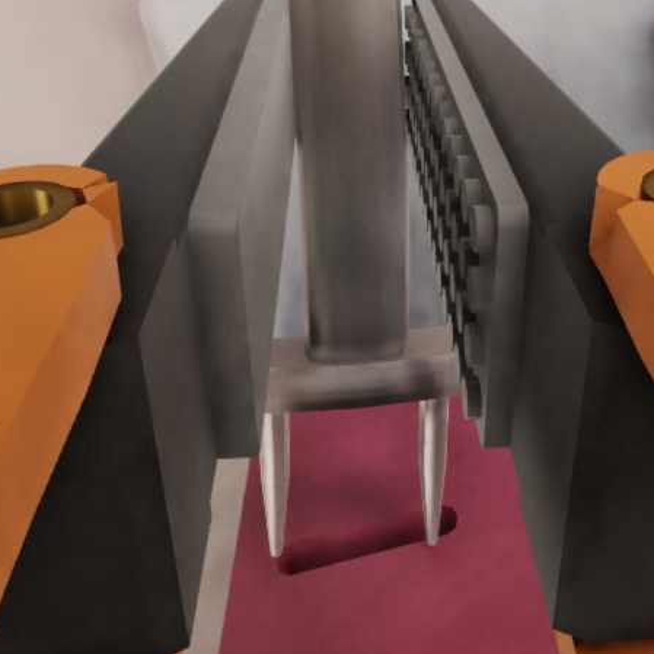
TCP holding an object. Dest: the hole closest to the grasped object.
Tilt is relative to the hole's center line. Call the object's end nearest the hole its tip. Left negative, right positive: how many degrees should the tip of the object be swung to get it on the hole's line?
13°

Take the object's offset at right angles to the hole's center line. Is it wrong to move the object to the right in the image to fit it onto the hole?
No

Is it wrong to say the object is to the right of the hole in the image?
Yes

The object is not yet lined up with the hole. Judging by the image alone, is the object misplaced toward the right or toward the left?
Toward the left

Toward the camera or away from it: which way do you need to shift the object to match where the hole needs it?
Away

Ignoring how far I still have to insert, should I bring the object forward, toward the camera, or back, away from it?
I should bring it back.

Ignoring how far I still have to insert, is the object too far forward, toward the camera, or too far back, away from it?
It's too far forward.

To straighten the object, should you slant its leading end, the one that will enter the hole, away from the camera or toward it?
away

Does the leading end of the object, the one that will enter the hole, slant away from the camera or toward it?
toward
